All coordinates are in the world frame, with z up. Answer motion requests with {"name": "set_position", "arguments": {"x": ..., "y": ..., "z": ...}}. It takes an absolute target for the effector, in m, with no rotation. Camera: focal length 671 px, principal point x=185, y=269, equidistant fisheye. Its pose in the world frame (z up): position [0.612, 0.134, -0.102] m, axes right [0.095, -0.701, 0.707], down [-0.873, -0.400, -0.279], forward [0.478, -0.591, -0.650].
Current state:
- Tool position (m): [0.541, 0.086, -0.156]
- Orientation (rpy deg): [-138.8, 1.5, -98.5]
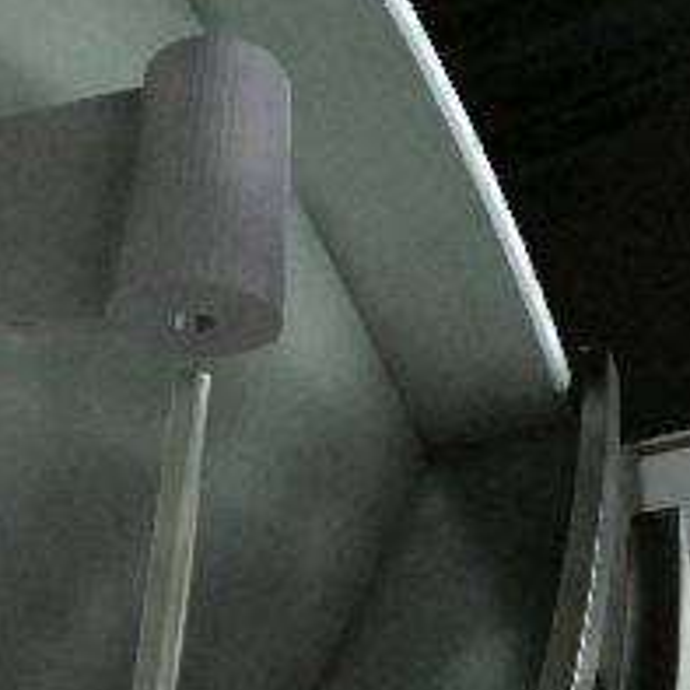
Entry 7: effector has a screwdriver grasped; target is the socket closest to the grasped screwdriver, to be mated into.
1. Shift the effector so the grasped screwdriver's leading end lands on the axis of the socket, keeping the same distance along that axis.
{"name": "set_position", "arguments": {"x": 0.541, "y": 0.085, "z": -0.158}}
